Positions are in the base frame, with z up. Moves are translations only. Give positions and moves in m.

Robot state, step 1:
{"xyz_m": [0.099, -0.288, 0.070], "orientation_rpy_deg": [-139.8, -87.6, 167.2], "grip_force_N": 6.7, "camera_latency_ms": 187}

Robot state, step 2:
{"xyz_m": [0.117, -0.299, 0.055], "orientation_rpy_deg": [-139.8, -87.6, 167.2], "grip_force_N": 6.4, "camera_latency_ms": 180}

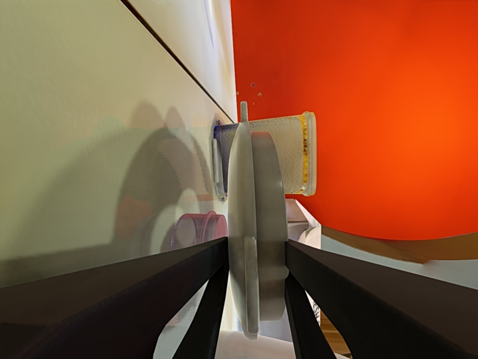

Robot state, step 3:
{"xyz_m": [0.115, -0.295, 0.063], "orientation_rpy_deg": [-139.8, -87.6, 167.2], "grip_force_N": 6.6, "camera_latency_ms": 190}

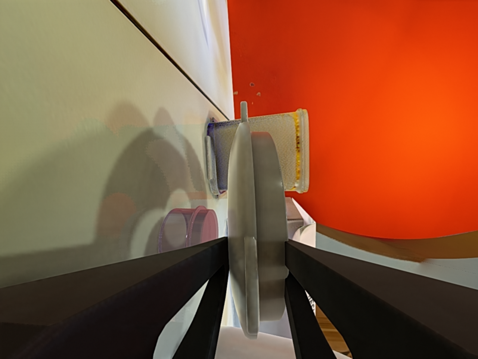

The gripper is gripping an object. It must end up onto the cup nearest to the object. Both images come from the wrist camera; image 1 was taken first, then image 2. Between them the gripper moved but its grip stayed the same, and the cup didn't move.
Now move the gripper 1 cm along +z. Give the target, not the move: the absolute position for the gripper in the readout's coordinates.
[0.115, -0.295, 0.073]
